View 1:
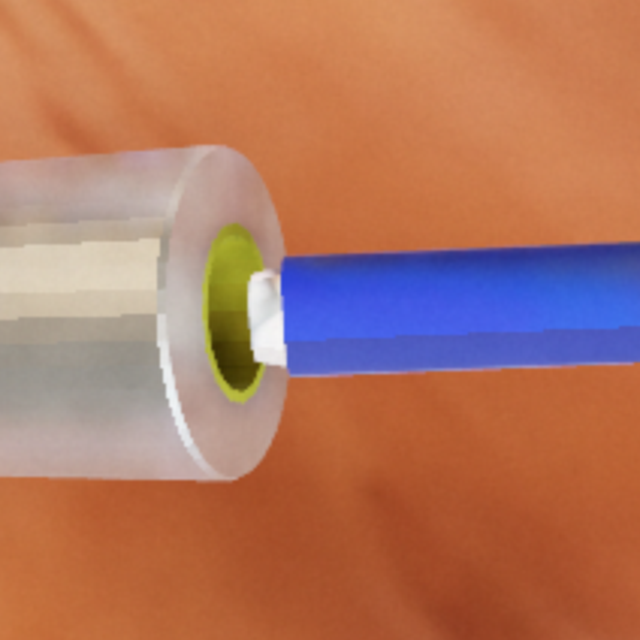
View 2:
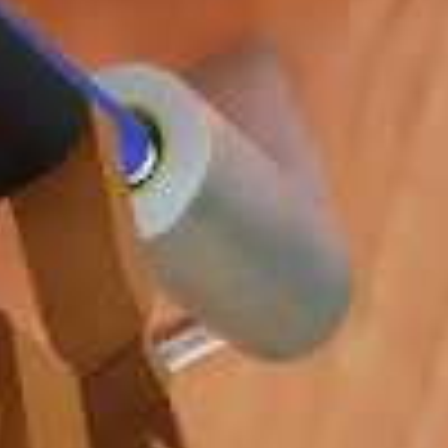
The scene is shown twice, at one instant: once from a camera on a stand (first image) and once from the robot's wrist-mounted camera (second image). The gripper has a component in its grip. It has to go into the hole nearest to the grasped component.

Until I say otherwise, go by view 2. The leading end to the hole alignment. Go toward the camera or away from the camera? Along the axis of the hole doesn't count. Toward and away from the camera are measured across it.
away
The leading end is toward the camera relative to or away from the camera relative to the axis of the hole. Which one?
toward
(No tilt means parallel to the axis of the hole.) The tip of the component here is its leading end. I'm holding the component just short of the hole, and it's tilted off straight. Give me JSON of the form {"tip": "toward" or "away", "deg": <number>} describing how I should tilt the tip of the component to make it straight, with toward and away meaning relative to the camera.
{"tip": "away", "deg": 14.0}
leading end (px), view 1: (253, 317)
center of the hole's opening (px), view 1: (239, 312)
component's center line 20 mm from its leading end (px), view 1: (512, 309)
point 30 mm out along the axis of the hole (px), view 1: (609, 302)
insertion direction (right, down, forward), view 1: [-0.97, 0.02, 0.26]
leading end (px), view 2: (136, 161)
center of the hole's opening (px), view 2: (123, 148)
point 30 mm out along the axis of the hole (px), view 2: (22, 64)
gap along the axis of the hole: 3.4 mm
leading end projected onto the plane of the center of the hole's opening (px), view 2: (147, 170)
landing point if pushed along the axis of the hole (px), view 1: (213, 318)
